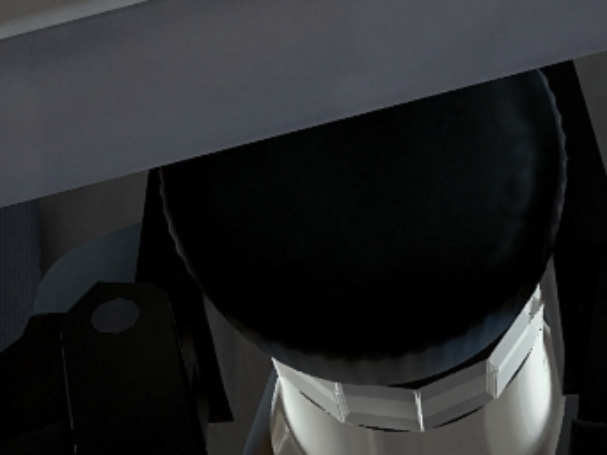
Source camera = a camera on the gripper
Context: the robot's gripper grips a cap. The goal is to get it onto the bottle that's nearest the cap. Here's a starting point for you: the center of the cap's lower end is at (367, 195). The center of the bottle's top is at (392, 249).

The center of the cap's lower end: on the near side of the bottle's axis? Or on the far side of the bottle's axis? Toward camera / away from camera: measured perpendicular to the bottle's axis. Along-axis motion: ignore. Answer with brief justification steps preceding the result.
Bottom at (367, 195), bottle at (392, 249)
Gap along the axis ≈ 9.4 mm
Pushed straight on, it lands at (373, 228)
Its miss has a component of 22.5 px to the far side
Scale that way ≈ 8.13 px/mm
Offset = 22.5 / 8.13 = 2.8 mm
Answer: far side
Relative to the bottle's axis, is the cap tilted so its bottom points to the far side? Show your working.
Bottom at (367, 195)
10 mm back along its center line: (361, 166)
If it were straight, that would be at (361, 154)
The difference has a component of 11.7 px to the near side
At about 8.78 px/mm, that's 11.7 / 8.78 = 1.3 mm
Its rear end leans asin(1.3 / 10) = 7° that way, so its bottom points to the far side
Answer: yes
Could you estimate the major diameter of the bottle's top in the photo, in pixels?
310
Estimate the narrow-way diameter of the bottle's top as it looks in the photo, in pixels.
287
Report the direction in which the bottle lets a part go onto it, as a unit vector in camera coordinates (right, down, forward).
[0.15, 0.51, 0.85]
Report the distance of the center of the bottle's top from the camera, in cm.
15.2 cm
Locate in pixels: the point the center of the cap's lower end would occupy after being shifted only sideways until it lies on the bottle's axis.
(387, 215)
